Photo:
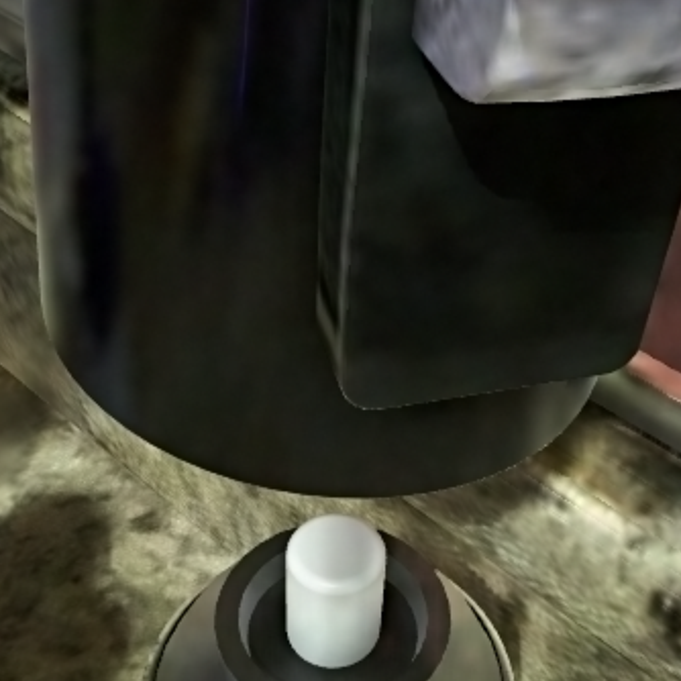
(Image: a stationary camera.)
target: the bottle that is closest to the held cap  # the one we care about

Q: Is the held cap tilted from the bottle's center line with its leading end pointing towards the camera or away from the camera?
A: towards
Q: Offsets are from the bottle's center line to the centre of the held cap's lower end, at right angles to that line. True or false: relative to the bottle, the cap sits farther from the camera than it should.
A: False
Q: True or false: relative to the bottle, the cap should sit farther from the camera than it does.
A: True
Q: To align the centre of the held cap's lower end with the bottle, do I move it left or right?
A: right
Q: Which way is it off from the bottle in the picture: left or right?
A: Left
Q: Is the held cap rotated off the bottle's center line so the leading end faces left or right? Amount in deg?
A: 5° left
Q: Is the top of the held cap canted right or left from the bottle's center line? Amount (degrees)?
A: 5° right
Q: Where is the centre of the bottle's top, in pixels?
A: [336, 547]
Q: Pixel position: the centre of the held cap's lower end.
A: [332, 291]
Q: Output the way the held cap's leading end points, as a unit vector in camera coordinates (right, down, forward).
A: [-0.17, 0.73, 0.67]
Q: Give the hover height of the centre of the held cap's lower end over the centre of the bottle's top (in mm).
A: 42
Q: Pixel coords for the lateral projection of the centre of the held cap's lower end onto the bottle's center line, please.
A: [347, 275]
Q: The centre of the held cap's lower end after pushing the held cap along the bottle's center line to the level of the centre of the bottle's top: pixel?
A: [324, 563]
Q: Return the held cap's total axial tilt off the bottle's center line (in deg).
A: 5
